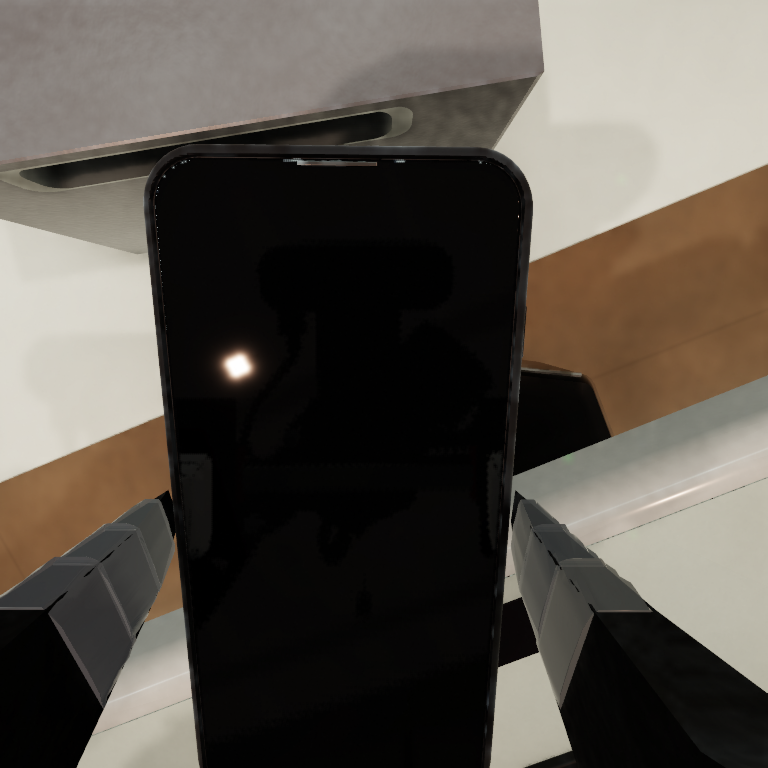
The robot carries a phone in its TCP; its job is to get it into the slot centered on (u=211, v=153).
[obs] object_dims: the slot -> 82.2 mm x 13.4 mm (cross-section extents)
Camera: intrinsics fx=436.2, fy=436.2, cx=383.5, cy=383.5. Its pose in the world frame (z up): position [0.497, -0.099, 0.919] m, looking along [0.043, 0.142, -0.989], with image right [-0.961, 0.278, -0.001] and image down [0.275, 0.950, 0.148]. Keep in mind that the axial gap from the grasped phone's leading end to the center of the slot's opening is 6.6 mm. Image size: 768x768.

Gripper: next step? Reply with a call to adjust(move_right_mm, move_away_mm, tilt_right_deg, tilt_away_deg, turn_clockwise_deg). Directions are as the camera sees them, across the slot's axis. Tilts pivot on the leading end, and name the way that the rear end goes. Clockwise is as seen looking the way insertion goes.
adjust(-27.0, 13.5, 8, -5, 0)
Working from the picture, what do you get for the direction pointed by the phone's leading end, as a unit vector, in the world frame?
[-0.29, -0.96, 0.06]
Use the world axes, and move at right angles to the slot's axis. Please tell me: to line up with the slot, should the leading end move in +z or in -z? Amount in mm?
8.3 mm -z
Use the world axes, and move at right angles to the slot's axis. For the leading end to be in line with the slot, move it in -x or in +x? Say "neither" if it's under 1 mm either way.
+x
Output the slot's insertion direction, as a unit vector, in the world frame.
[-0.13, -0.99, 0.00]
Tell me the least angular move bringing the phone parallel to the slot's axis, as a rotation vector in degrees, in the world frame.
[3, 0, 9]
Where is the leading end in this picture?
(339, 149)
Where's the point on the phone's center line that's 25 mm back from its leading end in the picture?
(340, 273)
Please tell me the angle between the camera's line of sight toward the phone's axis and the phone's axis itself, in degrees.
74
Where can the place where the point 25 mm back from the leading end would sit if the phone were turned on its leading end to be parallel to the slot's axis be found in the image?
(358, 271)
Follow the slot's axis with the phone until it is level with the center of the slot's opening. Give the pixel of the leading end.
(334, 115)
